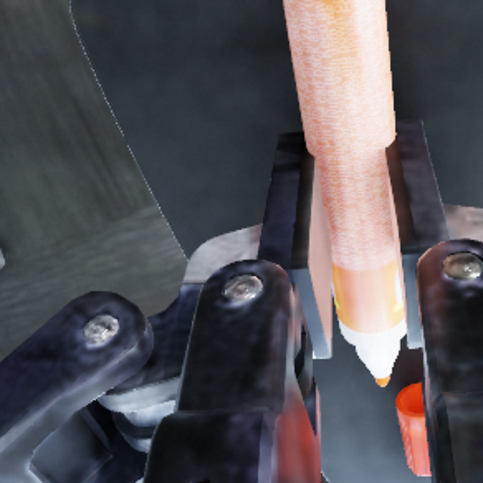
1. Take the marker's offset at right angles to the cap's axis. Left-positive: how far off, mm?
9.7 mm
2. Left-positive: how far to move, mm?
-9.7 mm
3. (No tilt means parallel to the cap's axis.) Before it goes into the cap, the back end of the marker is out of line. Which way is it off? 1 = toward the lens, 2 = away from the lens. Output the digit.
1
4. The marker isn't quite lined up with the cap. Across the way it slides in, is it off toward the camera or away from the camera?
toward
